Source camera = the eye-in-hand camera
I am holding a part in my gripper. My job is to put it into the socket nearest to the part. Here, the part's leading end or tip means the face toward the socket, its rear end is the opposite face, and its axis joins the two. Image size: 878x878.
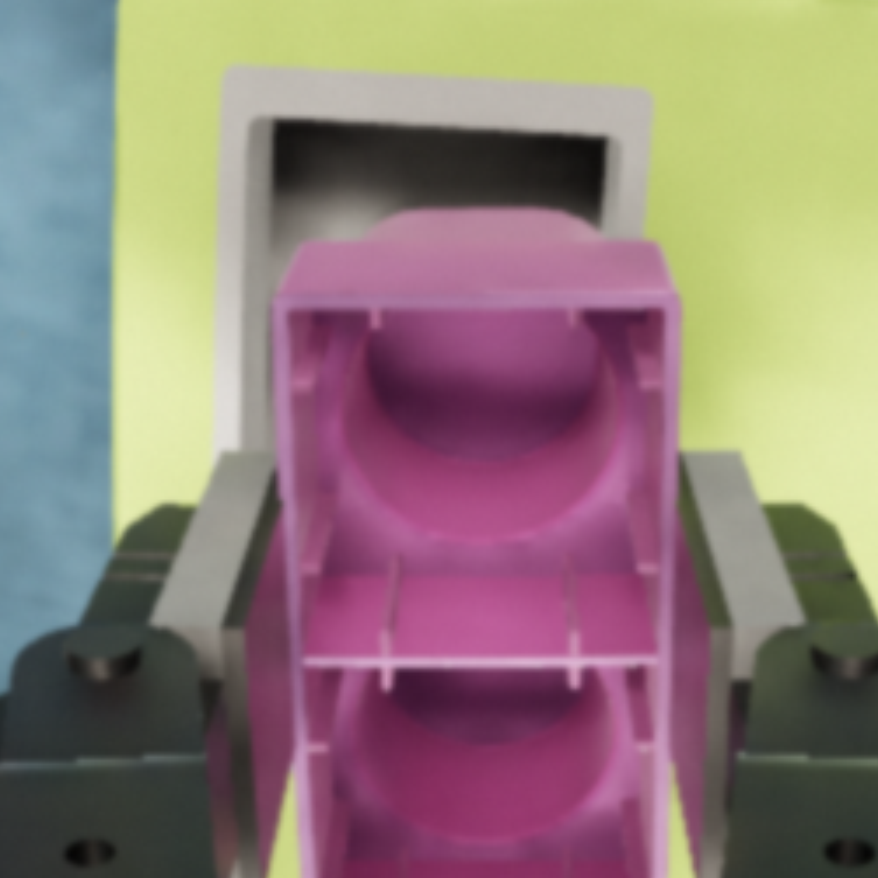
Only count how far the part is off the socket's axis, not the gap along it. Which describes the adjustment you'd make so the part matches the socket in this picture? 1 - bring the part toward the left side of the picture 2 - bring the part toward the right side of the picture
1
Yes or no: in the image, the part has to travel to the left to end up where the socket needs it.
Yes
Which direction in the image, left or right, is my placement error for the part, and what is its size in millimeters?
Right, 7.0 mm
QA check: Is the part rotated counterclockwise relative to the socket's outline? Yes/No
Yes
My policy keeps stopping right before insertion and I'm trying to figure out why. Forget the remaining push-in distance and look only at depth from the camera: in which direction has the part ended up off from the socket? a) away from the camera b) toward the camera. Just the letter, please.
a
